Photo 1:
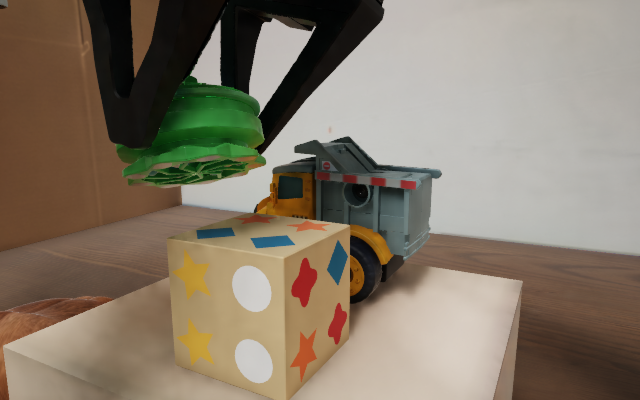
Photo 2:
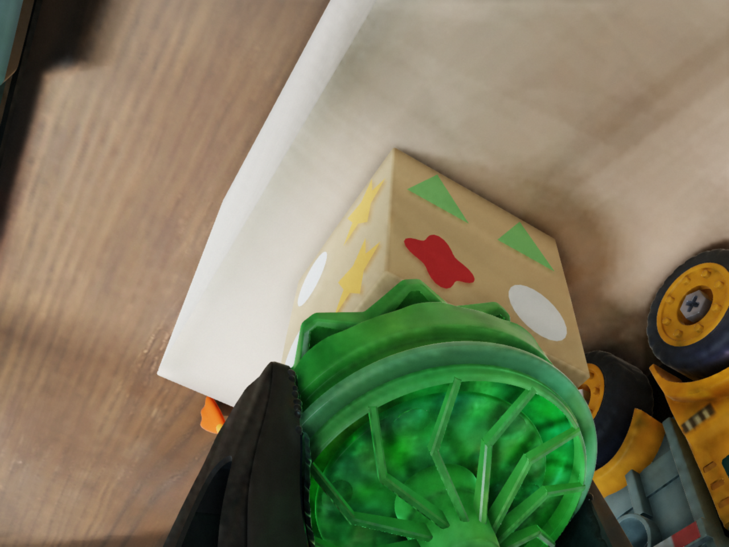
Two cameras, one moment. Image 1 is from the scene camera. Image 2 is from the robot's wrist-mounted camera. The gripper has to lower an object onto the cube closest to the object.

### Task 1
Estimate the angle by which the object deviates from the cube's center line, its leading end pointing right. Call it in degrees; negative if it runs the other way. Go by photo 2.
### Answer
-17
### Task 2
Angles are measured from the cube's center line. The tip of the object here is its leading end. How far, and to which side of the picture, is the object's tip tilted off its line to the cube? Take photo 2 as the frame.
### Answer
17° to the left
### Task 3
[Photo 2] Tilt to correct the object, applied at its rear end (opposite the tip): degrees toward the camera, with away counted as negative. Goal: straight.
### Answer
-10°
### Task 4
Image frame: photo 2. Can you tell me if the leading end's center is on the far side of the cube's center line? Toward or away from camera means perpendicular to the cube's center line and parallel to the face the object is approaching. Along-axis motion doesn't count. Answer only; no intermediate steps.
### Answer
No
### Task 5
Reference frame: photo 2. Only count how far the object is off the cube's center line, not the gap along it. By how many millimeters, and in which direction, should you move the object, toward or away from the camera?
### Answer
22.3 mm away from the camera
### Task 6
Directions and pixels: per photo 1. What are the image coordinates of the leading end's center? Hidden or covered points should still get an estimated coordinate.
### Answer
x=197, y=173
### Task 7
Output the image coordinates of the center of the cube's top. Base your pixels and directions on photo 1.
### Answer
x=263, y=229
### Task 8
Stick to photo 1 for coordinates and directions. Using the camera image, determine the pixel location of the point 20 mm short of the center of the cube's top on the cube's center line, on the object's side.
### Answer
x=262, y=176
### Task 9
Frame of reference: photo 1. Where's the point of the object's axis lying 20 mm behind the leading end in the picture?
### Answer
x=188, y=118
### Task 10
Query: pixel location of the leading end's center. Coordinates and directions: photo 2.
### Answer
x=396, y=406
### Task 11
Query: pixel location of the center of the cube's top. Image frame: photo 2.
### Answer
x=423, y=401
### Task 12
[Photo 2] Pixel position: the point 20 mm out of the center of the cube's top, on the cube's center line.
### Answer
x=423, y=480
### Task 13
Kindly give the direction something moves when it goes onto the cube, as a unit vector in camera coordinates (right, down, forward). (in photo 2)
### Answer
[0.06, -0.61, 0.79]
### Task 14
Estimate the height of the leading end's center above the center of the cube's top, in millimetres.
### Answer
21.8
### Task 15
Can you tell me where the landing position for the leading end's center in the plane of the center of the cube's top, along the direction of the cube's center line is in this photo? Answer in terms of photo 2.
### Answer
x=399, y=321
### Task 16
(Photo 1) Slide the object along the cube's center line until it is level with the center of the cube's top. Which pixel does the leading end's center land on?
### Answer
x=200, y=233
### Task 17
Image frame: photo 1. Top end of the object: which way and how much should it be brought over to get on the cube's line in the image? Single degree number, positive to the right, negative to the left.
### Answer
7°
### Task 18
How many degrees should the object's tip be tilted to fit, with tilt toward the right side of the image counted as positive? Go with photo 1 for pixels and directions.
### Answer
-7°
